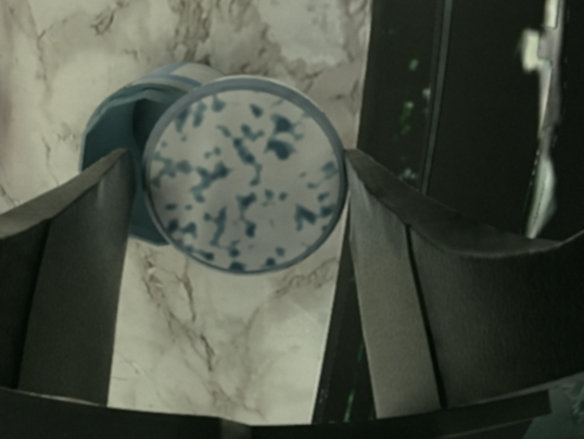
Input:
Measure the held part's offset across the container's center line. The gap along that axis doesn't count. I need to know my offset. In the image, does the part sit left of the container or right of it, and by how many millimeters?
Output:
Right of it, 35.1 mm
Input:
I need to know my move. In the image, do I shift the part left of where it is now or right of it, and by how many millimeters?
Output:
Left of it, 35.1 mm
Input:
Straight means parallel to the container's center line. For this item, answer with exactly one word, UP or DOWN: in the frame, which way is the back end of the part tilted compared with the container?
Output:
UP
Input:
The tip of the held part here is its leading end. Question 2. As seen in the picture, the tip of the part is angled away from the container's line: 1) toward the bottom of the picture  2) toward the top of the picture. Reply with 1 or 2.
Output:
1
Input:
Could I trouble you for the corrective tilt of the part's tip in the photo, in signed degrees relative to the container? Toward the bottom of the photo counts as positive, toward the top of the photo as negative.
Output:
-5°
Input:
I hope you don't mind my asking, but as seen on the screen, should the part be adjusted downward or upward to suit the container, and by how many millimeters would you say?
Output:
Downward, 4.0 mm
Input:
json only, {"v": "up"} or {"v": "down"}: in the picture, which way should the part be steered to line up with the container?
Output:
{"v": "down"}
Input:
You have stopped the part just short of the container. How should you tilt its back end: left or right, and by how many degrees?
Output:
Left, 5°
